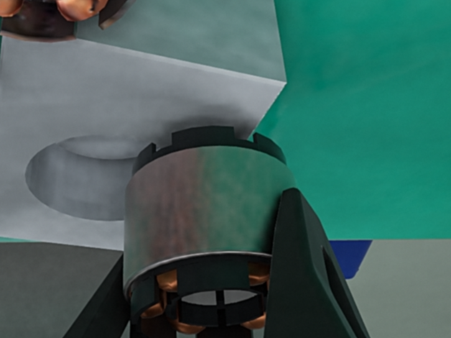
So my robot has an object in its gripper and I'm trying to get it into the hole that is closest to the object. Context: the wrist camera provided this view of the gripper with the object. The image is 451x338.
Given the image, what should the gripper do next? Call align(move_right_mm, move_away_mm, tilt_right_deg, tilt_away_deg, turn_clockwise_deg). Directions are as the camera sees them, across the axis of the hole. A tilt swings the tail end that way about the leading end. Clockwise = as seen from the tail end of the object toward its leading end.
align(-28.7, 18.8, 0, -1, 0)
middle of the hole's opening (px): (106, 182)
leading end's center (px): (209, 172)
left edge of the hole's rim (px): (26, 183)
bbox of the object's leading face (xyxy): [132, 125, 285, 210]
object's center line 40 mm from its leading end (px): (219, 317)
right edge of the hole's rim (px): (184, 181)
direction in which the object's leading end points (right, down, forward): [-0.05, -0.85, 0.53]
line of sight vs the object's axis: 57°
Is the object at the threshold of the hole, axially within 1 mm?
no
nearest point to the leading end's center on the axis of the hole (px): (105, 209)
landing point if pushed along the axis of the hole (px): (207, 144)
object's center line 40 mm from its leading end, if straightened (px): (218, 316)
